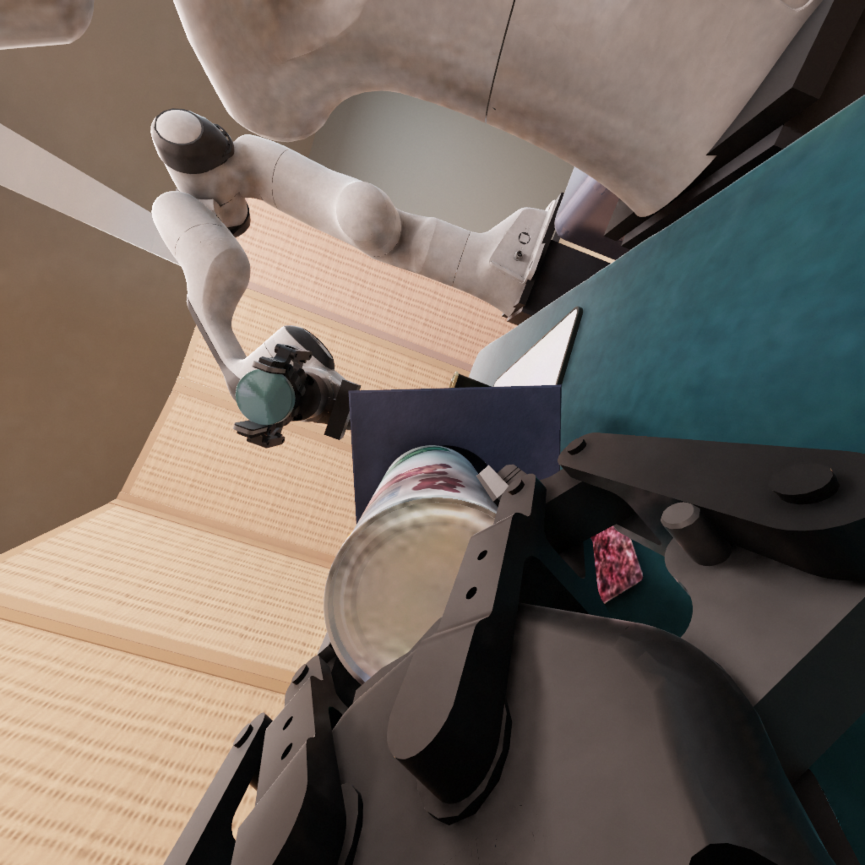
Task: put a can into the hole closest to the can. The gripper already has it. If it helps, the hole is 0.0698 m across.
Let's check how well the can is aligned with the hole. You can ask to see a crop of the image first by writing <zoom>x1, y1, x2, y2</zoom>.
<zoom>280, 370, 600, 690</zoom>
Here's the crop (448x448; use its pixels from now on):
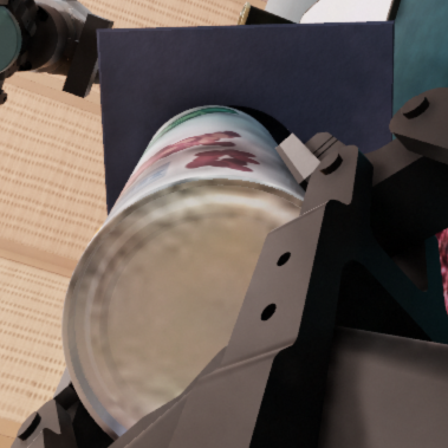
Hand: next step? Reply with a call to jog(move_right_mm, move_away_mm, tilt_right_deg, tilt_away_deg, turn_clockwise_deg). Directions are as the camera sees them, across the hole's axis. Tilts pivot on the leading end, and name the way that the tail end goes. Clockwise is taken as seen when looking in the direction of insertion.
jog(8.3, 3.6, 0, 2, 0)
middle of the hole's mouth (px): [231, 180]
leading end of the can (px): [212, 176]
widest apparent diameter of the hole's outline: 151 px
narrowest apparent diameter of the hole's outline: 145 px
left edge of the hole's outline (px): [156, 188]
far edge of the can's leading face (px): [220, 244]
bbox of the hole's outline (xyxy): [156, 105, 306, 252]
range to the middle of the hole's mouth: 21.7 cm
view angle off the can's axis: 16 degrees
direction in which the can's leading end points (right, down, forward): [-0.01, -0.09, 1.00]
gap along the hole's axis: 2.2 mm
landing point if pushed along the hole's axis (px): [212, 174]
